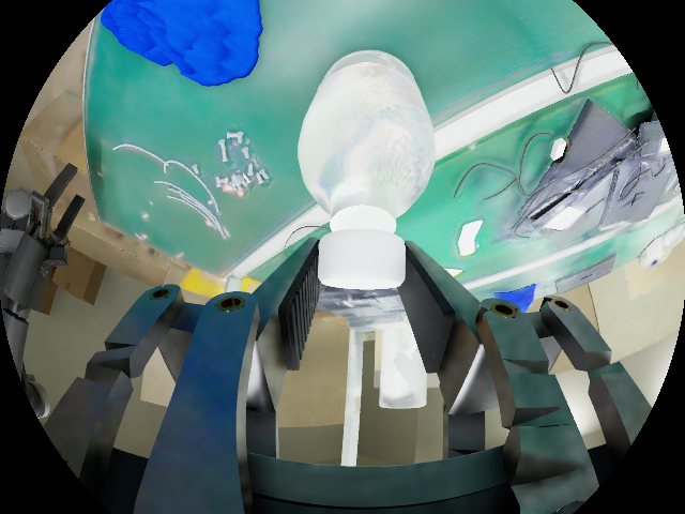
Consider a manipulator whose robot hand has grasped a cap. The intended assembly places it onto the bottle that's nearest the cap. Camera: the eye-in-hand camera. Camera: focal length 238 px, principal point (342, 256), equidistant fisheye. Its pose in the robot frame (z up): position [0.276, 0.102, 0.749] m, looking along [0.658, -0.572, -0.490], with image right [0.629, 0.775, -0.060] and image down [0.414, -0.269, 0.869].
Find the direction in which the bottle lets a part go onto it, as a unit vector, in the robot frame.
[0.00, 0.00, -1.00]

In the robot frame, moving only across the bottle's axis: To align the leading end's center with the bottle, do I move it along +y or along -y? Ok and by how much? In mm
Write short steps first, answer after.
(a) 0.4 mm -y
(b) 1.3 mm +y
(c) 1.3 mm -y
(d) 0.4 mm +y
Move right ≈ 0.3 mm, along [0.58, 0.81, 0.00]
Move farther from the camera ≈ 2.7 mm, along [0.81, -0.58, 0.00]
y: 0.3 × 0.81 + 2.7 × -0.58 = -1.3 mm
=> c

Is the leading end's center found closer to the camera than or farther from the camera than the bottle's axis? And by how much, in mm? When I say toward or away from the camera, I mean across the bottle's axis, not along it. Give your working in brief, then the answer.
Leading end at (362, 244), bottle at (363, 227)
Gap along the axis ≈ 10.8 mm
Pushed straight on, it lands at (362, 223)
Its miss has a component of 3.6 px closer to the camera
Scale that way ≈ 1.35 px/mm
Offset = 3.6 / 1.35 = 2.7 mm
=> Closer, 2.7 mm

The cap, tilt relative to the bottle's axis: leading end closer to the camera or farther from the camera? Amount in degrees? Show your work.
If it were straight, the cap would be seen about 57° from end-on
It's seen about 72° from end-on
Its rear end leans 72 - 57 = 15° farther from the camera, so its leading end points closer to the camera
=> Closer, 15°

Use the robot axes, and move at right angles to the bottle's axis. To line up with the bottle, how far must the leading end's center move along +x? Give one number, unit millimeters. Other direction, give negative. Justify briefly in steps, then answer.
Move right ≈ 0.3 mm, along [0.58, 0.81, 0.00]
Move farther from the camera ≈ 2.7 mm, along [0.81, -0.58, 0.00]
x: 0.3 × 0.58 + 2.7 × 0.81 = 2.4 mm
=> 2.4

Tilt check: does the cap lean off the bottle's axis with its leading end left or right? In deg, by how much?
0°

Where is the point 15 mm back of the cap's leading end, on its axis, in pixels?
(361, 279)

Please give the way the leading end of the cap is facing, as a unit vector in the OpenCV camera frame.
[0.04, -0.97, 0.25]

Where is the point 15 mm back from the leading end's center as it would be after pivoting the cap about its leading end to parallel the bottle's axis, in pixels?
(361, 276)
